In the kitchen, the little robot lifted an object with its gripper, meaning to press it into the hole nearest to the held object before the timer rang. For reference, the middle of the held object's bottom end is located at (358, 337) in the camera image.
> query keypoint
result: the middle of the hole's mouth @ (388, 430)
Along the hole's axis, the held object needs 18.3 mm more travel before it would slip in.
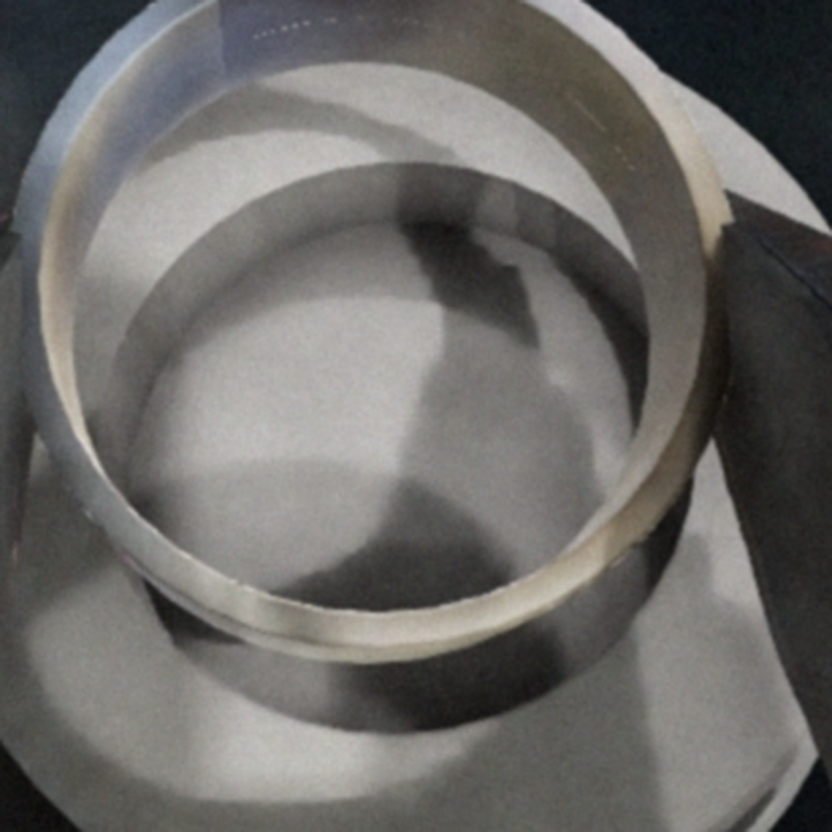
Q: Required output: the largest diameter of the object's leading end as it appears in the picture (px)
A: 640 px
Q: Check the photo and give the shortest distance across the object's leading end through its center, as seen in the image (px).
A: 622 px
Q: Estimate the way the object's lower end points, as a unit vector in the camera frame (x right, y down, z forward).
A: [0.04, 0.25, 0.97]
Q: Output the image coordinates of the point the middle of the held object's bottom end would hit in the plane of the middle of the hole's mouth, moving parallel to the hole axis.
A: (387, 425)
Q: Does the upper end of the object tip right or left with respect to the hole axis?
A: Right
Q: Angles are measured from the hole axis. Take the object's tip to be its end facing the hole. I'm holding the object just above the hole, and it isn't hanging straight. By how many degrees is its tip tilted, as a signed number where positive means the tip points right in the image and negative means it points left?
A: -5°
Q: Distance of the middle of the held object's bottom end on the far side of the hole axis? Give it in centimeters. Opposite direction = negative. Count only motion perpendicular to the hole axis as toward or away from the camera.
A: 0.0
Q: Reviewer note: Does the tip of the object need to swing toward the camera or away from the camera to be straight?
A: The tip needs to swing 13° toward the camera.
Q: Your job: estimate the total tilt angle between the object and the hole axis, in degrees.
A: 14 deg
